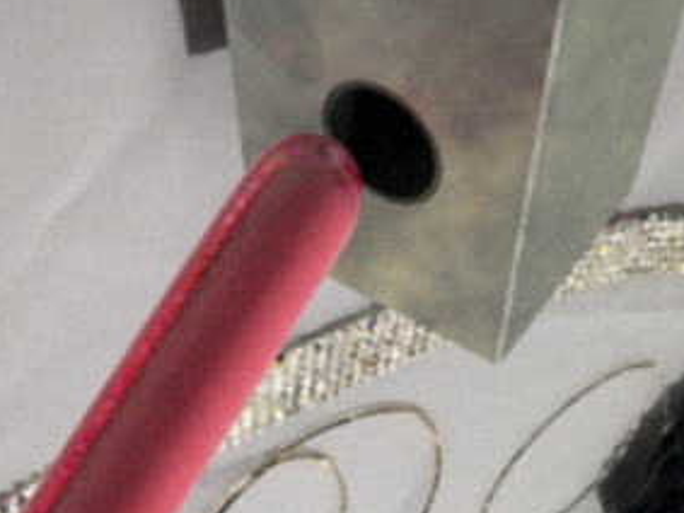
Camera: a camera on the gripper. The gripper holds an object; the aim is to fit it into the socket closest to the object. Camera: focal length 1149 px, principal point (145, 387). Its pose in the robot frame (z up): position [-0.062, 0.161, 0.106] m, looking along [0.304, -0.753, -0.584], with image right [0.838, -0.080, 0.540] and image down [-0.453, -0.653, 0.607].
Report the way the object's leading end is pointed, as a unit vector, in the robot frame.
[0.88, 0.35, -0.32]
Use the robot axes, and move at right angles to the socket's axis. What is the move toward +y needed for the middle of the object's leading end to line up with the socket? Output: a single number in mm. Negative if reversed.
-1.6
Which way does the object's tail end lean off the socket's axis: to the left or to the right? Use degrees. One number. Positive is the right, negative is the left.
+8.3
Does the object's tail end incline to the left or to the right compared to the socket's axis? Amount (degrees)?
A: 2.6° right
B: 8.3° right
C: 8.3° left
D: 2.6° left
B
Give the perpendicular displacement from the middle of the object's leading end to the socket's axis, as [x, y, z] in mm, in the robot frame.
[1.0, -1.6, 2.6]
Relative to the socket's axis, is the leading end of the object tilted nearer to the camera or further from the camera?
Nearer
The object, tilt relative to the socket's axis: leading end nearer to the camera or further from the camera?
Nearer
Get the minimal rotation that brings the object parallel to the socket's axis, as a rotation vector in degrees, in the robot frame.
[-3, -3, -11]
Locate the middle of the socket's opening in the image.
(380, 145)
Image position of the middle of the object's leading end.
(334, 147)
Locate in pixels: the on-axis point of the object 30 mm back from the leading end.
(171, 398)
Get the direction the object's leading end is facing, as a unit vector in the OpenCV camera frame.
[0.54, -0.82, 0.19]
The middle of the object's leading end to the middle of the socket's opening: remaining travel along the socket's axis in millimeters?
3.8 mm
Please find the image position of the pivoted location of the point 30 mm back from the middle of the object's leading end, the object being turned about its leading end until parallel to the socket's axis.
(142, 361)
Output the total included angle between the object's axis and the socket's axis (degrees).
11.5°
